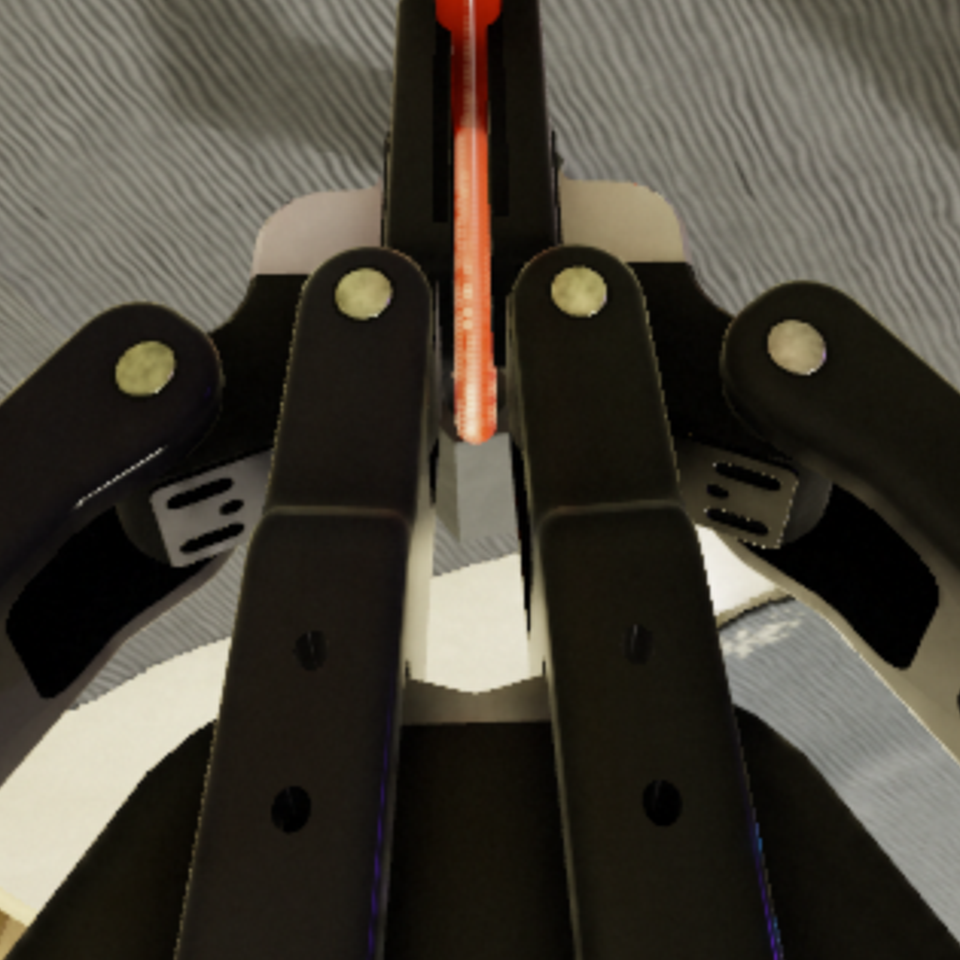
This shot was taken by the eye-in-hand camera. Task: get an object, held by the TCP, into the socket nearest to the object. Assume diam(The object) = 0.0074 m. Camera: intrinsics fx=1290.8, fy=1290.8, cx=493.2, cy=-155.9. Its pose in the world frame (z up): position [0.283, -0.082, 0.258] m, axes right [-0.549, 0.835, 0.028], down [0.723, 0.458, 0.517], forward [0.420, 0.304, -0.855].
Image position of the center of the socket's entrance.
(475, 390)

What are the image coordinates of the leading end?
(476, 422)

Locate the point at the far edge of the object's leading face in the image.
(475, 402)

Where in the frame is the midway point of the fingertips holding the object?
(469, 40)

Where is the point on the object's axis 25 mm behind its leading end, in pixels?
(475, 366)

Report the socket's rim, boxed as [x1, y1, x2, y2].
[441, 361, 509, 420]

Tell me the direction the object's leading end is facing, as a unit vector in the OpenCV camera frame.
[0.00, 0.70, 0.72]

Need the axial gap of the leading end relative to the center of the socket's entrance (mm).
3.4

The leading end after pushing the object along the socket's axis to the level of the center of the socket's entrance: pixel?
(476, 434)

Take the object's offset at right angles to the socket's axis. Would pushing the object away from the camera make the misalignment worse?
No

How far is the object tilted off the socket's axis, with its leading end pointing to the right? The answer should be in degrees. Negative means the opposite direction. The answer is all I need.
0

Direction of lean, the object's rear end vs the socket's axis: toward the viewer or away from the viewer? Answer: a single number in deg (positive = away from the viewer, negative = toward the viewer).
-15

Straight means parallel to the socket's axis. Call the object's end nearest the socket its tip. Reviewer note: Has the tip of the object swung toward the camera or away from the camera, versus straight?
The tip has swung 15° away from the camera.

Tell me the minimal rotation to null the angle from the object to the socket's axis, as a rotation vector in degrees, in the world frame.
[8, -12, 1]

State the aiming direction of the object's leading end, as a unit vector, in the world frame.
[0.81, 0.54, -0.25]
